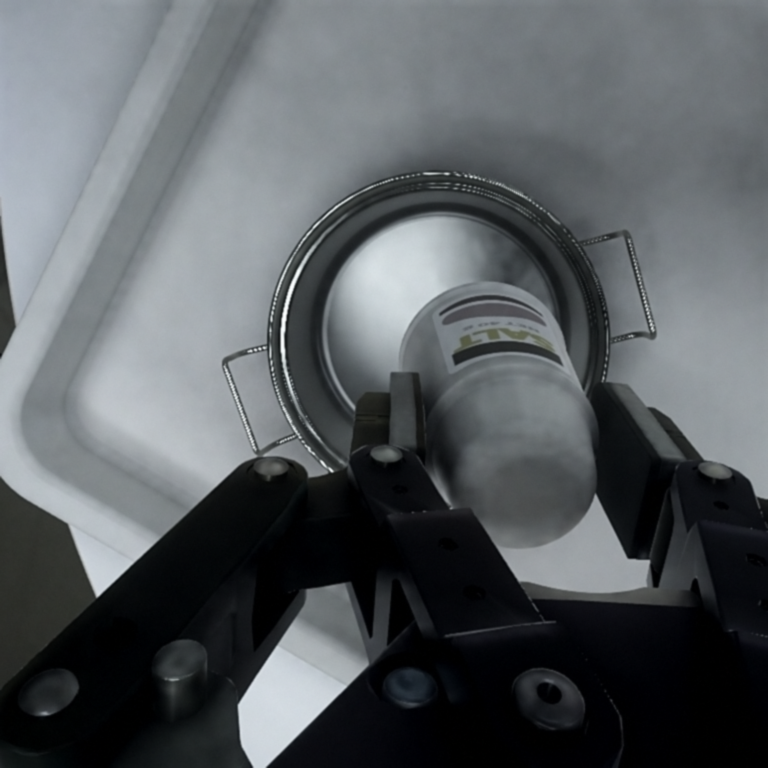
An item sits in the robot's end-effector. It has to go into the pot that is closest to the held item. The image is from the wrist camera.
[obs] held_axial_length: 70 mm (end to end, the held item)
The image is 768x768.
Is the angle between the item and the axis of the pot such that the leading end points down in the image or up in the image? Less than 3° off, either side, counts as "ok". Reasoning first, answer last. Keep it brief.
Leading end at (481, 361)
50 mm back along its center line: (509, 446)
If it were straight, that would be at (487, 394)
The difference has a component of 53.7 px down in the image
At about 4.61 px/mm, that's 53.7 / 4.61 = 11.6 mm
Its rear end leans asin(11.6 / 50) = 13° that way, so its leading end points up in the image
Answer: Up
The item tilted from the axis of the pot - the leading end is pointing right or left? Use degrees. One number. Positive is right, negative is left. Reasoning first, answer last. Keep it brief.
Leading end at (481, 361)
50 mm back along its center line: (509, 446)
If it were straight, that would be at (487, 394)
The difference has a component of 24.2 px right
At about 4.77 px/mm, that's 24.2 / 4.77 = 5.1 mm
Its rear end leans asin(5.1 / 50) = 6° that way, so its leading end points left
Answer: -6
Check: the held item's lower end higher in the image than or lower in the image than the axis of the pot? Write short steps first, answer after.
Leading end at (481, 361), pot at (434, 347)
Gap along the axis ≈ 8.7 mm
Pushed straight in, it lands at (480, 357)
Its miss has a component of 9.0 px down in the image
Scale that way ≈ 3.43 px/mm
Offset = 9.0 / 3.43 = 2.6 mm
Answer: Lower
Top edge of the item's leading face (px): (485, 280)
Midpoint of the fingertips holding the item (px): (501, 415)
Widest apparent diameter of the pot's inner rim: 333 px
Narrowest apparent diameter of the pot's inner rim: 328 px
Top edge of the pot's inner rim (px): (436, 175)
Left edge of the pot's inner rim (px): (271, 345)
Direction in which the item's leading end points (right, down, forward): [0.00, -0.39, 0.92]
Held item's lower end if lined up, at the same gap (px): (433, 351)
